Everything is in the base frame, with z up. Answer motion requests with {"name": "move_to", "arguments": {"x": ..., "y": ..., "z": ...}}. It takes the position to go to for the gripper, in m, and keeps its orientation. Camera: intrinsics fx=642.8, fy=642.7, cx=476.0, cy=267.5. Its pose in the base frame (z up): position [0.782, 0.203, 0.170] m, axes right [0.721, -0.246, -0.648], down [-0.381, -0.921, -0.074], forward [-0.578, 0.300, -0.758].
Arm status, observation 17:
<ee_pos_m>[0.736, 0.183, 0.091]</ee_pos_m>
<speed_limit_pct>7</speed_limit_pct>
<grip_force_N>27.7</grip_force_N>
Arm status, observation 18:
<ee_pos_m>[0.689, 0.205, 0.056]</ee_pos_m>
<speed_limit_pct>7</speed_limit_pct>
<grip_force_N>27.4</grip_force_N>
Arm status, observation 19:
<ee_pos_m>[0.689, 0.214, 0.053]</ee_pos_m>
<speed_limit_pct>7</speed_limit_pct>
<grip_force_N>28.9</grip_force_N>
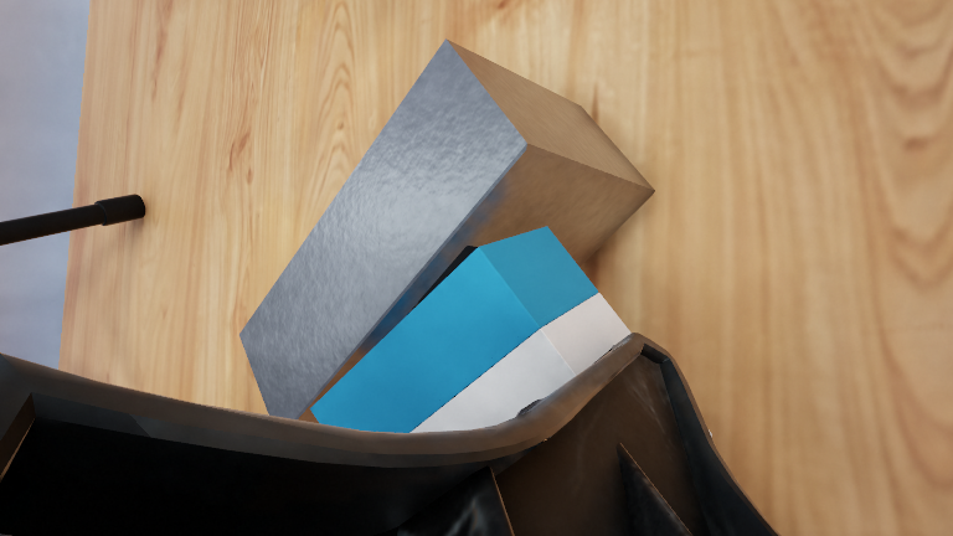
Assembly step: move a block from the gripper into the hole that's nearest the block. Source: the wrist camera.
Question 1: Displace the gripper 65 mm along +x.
{"name": "move_to", "arguments": {"x": 0.754, "y": 0.214, "z": 0.053}}
